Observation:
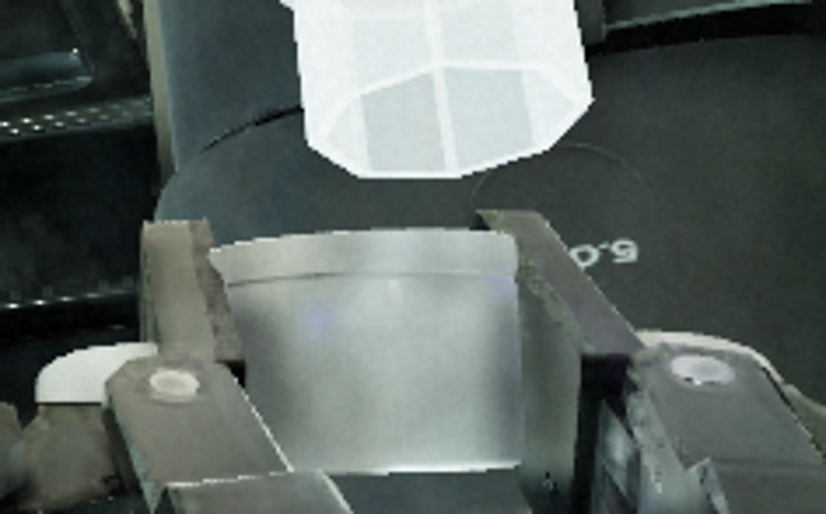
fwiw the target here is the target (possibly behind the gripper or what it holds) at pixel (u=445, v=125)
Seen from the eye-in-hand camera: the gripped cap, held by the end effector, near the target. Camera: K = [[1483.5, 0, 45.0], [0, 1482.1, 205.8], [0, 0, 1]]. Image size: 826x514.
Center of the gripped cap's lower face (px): (356,245)
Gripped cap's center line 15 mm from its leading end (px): (366,388)
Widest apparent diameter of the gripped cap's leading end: 309 px
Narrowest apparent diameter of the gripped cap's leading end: 38 px
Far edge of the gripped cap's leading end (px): (366,262)
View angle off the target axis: 64.2°
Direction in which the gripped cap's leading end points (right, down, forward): [-0.03, -0.99, 0.16]
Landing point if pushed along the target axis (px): (350,199)

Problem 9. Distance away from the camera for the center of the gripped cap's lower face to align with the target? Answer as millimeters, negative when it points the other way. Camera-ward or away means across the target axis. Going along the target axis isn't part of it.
-14.5

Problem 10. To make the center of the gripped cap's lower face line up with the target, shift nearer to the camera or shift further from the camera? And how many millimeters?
14.5 mm nearer

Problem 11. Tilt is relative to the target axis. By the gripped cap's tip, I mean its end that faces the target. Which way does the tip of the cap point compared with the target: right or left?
Right

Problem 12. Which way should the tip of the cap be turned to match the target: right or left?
Left

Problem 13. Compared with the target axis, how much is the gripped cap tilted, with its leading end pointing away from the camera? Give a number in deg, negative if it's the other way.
-14.3
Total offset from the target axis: 17.8 mm
